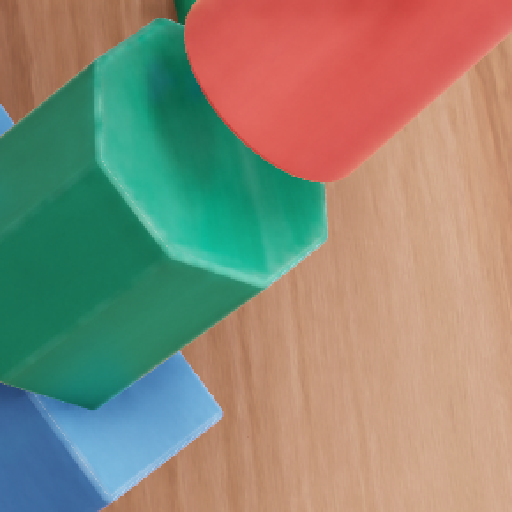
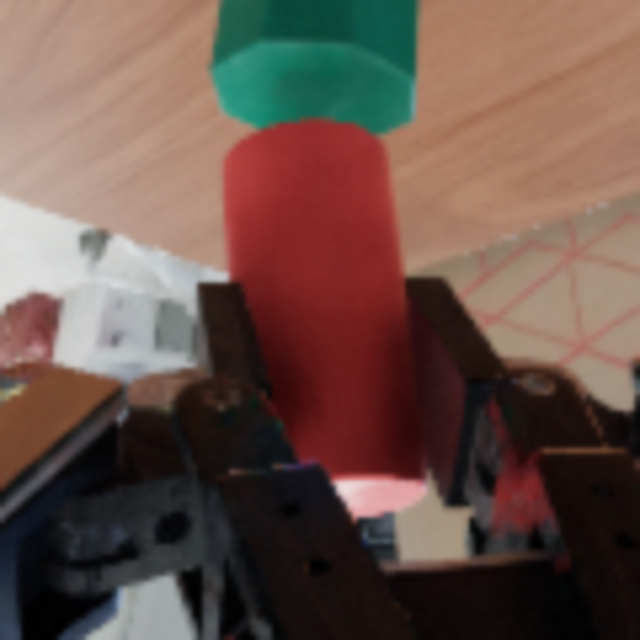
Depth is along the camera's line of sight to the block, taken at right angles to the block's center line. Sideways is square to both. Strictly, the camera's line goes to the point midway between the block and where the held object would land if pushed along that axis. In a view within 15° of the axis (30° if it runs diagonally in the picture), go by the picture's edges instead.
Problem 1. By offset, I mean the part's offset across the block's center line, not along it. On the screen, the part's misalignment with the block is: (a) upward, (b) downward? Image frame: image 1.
(a) upward
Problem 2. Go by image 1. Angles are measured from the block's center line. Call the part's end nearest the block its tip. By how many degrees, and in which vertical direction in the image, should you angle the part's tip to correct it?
3.9° up
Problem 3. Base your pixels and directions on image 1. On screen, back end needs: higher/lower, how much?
Lower, 3.9°
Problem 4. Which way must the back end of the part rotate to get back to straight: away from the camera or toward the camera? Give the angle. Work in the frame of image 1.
Toward the camera, 9.7°
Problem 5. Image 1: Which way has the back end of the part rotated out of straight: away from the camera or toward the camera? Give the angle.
Away from the camera, 9.7°
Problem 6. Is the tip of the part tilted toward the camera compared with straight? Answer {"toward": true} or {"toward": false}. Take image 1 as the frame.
{"toward": true}
